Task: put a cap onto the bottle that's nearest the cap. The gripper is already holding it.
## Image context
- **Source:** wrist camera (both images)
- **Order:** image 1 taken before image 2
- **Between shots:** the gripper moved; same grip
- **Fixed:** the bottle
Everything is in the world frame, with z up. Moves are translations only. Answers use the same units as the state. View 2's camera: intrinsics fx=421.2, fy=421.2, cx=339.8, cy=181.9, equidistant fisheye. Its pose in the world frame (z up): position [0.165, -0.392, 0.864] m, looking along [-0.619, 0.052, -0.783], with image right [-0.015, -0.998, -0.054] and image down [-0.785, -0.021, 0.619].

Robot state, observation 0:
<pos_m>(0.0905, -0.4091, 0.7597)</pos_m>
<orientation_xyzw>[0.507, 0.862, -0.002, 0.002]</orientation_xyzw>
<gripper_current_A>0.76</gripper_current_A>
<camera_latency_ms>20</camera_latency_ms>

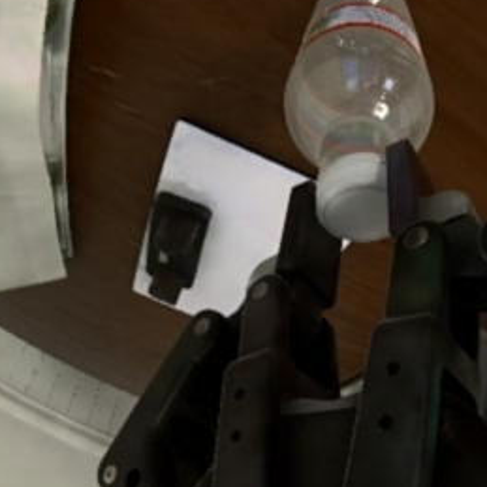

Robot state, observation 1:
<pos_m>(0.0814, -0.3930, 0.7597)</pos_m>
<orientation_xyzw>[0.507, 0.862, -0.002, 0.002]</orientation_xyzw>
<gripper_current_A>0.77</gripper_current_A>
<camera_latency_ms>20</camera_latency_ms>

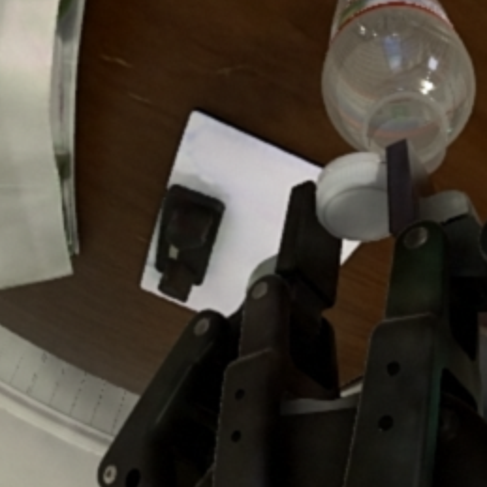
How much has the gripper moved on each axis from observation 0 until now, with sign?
(-0.0091, 0.0161, 0.0000)
